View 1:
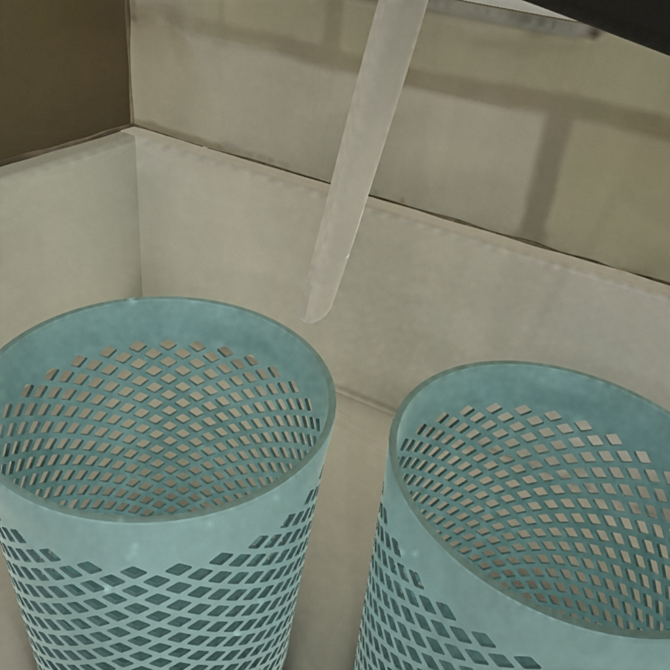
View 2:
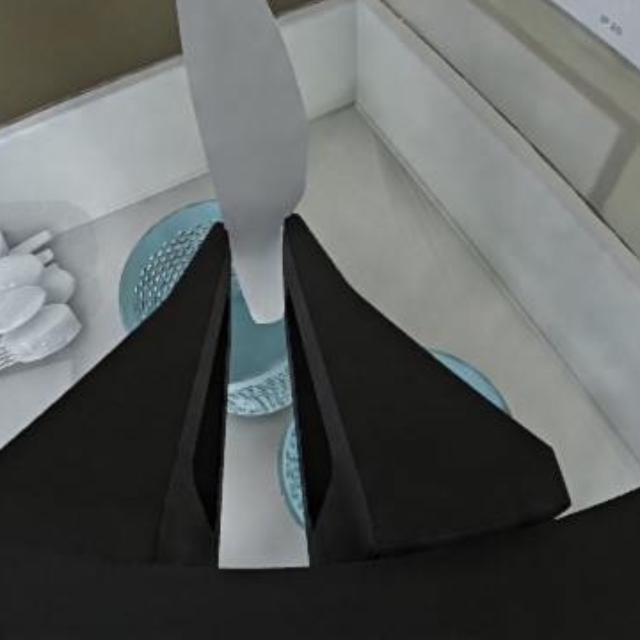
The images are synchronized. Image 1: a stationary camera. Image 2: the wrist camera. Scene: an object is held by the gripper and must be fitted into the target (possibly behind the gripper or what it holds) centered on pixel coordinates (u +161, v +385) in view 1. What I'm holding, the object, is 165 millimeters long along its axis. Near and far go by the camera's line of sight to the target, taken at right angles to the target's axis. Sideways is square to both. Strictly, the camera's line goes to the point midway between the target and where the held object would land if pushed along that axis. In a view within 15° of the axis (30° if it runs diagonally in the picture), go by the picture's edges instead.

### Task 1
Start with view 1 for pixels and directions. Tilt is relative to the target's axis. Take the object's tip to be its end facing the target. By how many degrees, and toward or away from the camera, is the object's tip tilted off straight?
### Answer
3 degrees, away from the camera.
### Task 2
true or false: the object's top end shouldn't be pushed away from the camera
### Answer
false
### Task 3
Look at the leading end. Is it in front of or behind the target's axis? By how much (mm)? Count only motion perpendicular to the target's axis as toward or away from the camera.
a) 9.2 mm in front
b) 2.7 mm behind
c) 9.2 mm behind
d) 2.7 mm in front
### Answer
a
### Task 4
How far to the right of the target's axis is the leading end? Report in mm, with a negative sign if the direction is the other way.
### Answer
36.1
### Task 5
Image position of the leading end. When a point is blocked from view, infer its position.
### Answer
(312, 319)
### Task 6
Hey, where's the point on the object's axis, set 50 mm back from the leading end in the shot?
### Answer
(373, 112)
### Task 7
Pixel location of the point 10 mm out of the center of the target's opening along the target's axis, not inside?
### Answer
(160, 353)
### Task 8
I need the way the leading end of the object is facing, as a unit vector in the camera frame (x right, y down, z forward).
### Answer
[-0.25, 0.79, 0.56]
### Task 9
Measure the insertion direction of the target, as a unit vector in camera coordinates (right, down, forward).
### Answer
[-0.12, 0.83, 0.54]
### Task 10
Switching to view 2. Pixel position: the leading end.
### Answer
(268, 320)
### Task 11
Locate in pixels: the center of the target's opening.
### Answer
(217, 284)
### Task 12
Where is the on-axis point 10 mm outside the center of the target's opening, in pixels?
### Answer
(212, 275)
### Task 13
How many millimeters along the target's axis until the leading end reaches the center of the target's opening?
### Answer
27.8 mm
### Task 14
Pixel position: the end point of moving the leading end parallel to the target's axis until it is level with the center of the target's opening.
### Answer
(276, 341)
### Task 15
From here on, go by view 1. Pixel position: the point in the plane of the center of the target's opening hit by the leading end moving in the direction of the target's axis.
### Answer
(302, 411)
